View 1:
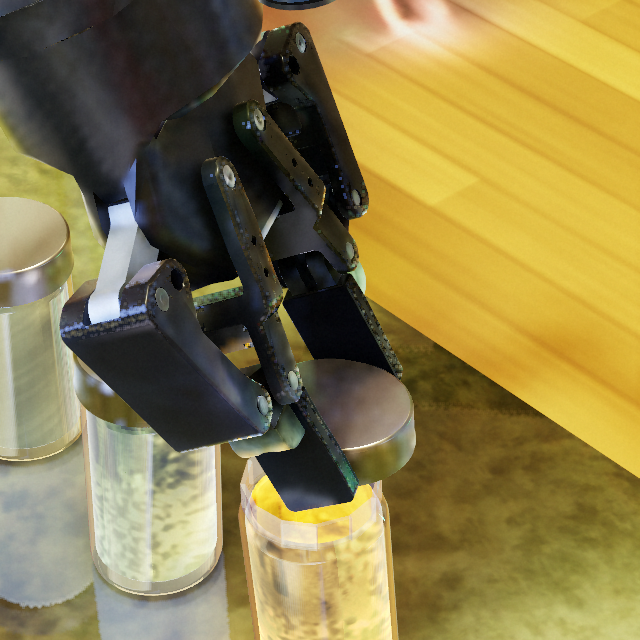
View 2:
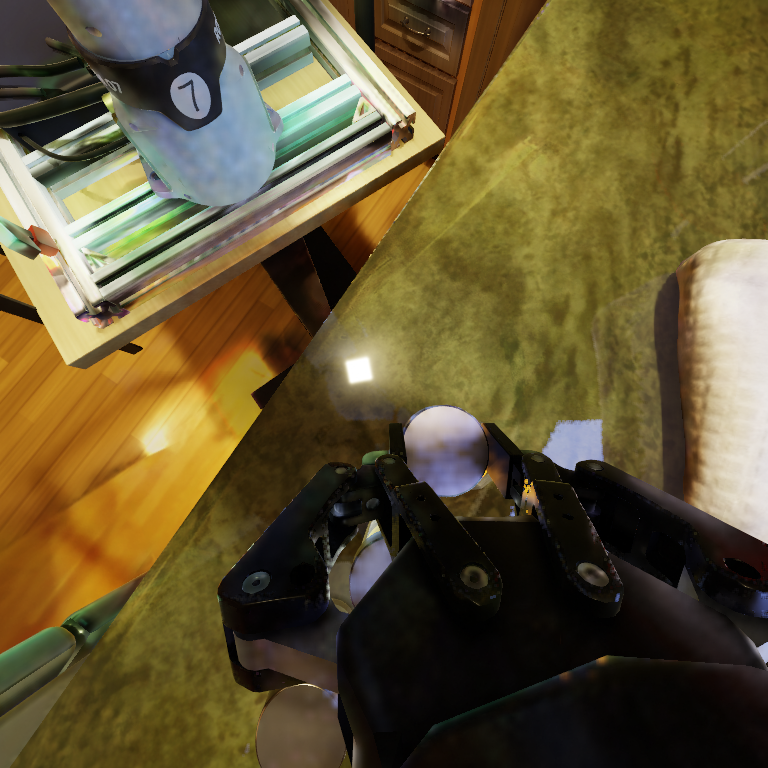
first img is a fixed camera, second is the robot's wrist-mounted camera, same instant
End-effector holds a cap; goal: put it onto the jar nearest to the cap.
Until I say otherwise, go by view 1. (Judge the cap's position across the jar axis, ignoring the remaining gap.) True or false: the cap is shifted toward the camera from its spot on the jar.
False

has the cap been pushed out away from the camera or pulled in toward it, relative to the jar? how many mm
pushed out away from the camera, 13.3 mm

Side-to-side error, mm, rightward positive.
7.1 mm

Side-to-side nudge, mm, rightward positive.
-7.1 mm

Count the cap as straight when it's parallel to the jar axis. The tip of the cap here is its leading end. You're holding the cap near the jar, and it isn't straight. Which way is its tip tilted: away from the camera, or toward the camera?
toward
